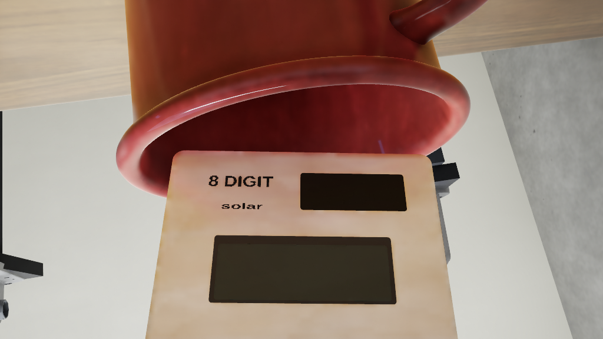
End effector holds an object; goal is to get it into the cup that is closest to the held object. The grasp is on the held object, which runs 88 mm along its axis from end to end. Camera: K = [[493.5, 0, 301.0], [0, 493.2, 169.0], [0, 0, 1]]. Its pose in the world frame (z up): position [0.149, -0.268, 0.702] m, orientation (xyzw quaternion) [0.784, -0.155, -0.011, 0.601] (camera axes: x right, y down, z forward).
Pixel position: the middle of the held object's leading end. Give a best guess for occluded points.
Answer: (305, 156)
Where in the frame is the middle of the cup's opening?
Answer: (298, 158)
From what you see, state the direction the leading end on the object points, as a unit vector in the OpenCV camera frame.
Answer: [0.03, -0.87, 0.50]
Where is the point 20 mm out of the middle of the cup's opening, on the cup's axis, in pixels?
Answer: (311, 232)
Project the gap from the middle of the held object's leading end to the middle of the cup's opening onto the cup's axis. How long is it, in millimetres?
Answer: 7 mm
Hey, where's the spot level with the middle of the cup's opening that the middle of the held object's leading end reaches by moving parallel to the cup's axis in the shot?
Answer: (300, 128)
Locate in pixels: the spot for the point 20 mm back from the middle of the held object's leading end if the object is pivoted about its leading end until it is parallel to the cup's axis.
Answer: (321, 246)
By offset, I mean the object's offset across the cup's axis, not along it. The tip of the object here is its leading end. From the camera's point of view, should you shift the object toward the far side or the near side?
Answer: The far side
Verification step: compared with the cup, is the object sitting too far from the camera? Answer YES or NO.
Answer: NO
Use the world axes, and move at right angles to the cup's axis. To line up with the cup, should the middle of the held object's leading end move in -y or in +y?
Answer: -y
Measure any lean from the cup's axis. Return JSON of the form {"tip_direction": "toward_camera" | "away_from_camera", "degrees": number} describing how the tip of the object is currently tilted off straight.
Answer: {"tip_direction": "away_from_camera", "degrees": 14}
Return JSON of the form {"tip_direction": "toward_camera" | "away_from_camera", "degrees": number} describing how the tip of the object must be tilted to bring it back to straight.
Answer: {"tip_direction": "toward_camera", "degrees": 14}
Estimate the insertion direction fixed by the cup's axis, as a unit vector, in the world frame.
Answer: [0.00, 0.00, -1.00]
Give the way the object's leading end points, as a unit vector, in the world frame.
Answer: [0.12, -0.28, -0.95]
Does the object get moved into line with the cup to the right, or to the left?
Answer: left
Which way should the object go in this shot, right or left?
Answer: It should go left.
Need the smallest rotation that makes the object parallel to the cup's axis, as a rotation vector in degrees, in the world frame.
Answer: [16, 7, 0]
